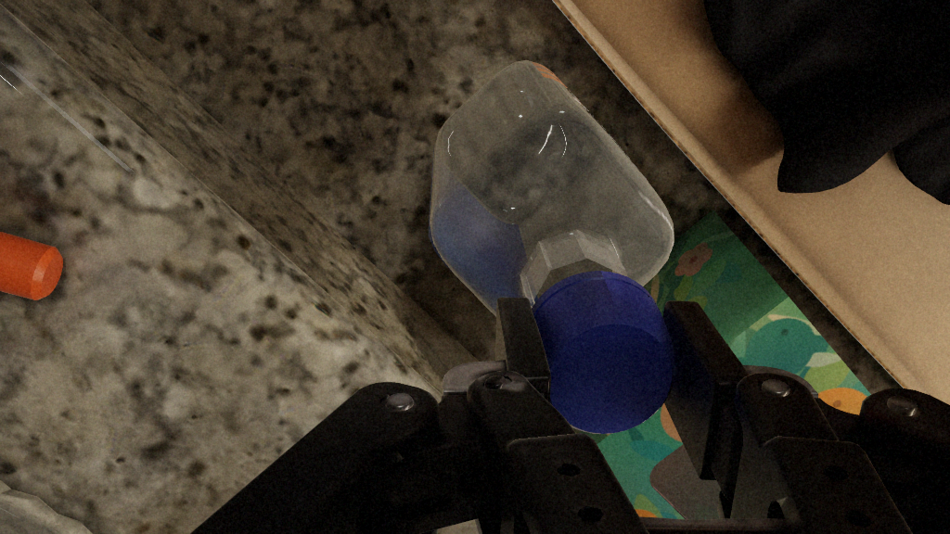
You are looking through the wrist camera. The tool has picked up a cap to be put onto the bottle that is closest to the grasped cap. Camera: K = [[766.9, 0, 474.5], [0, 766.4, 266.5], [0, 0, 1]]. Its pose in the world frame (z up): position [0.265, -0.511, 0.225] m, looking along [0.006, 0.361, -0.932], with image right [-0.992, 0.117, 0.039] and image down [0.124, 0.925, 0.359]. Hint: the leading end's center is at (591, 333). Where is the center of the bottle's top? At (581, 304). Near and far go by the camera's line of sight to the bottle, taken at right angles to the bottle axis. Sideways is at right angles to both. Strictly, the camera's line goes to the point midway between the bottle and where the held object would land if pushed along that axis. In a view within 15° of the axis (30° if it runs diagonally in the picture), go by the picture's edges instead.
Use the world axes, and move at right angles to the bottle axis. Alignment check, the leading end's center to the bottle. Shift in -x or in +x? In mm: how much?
1 mm +x

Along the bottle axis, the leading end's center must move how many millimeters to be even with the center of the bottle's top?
9 mm

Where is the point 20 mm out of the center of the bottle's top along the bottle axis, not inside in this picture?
(597, 342)

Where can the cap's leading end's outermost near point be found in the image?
(567, 274)

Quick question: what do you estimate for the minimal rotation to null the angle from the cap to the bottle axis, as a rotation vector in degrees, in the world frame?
[-1, 0, 0]

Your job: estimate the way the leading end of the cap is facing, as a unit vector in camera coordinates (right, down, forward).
[-0.03, -0.35, 0.94]

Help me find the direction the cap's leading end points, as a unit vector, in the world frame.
[0.00, 0.01, -1.00]

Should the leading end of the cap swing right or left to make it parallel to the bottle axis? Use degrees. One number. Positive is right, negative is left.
0

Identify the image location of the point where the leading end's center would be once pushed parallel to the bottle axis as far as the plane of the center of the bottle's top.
(584, 317)

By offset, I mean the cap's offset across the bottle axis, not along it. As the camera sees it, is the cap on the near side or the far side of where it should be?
the far side

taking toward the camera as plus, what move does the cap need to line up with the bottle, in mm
+4 mm
